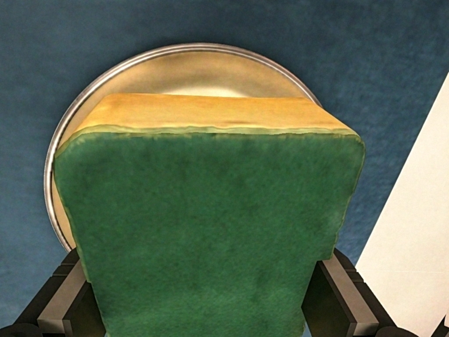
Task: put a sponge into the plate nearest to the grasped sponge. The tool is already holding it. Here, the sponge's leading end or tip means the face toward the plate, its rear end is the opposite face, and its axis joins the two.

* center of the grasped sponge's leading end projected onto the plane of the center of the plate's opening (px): [201, 202]
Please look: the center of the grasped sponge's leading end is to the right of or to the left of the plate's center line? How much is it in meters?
0.0022 m left
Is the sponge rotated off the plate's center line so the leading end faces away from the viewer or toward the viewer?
toward
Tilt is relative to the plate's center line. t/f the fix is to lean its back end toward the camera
true
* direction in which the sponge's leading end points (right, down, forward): [-0.18, -0.49, 0.85]
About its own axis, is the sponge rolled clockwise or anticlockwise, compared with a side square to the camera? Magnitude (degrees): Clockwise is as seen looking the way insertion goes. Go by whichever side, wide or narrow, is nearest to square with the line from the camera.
10° clockwise
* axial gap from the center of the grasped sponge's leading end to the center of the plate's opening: 0.0238 m
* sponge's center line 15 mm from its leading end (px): [212, 263]
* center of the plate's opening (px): [206, 203]
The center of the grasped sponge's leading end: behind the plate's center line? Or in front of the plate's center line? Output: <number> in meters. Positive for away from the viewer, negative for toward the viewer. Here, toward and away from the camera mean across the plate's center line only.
-0.0011
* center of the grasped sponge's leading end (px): [207, 233]
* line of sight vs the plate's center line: 31°
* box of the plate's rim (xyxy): [50, 51, 334, 304]
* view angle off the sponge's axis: 44°
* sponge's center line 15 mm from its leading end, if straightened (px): [212, 259]
